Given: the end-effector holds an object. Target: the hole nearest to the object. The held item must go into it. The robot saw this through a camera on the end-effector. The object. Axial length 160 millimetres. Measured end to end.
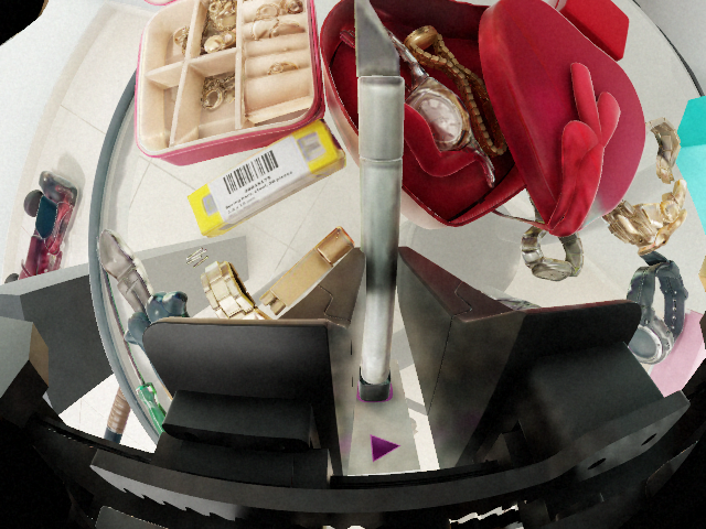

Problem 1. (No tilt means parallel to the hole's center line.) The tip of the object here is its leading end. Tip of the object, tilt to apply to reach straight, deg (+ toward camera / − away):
6°

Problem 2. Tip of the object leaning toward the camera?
No

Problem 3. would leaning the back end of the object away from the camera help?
yes

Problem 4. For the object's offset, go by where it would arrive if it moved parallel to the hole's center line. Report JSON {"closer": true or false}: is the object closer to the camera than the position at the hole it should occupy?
{"closer": true}

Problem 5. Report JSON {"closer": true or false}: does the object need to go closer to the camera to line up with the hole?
{"closer": false}
